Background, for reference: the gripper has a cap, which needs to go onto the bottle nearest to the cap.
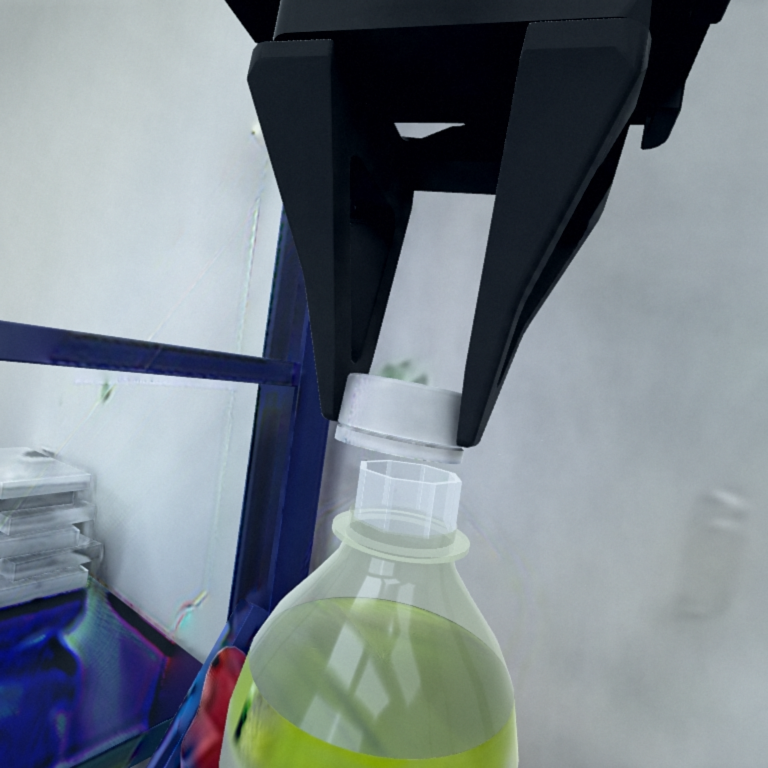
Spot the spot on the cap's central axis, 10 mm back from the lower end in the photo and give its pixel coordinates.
[405, 408]
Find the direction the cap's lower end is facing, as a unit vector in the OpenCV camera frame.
[-0.19, 0.98, -0.03]
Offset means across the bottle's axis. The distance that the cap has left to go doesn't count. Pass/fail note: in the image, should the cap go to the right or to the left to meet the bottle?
To the right
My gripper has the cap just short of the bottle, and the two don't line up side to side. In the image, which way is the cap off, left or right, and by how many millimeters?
Left, 3.3 mm
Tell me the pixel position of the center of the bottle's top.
[409, 470]
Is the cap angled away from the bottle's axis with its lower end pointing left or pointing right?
Left
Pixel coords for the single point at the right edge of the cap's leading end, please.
[461, 462]
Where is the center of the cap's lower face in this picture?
[397, 449]
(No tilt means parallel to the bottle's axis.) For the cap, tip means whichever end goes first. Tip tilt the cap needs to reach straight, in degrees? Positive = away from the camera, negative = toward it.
+3.2°
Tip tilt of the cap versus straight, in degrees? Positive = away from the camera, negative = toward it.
-3.2°
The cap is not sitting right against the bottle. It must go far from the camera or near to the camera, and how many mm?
Near to the camera, by 4.1 mm.
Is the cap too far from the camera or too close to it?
Too far from the camera, by 4.1 mm.
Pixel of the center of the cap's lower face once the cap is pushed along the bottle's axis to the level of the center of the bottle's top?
[395, 465]
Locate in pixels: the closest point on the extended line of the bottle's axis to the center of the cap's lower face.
[411, 453]
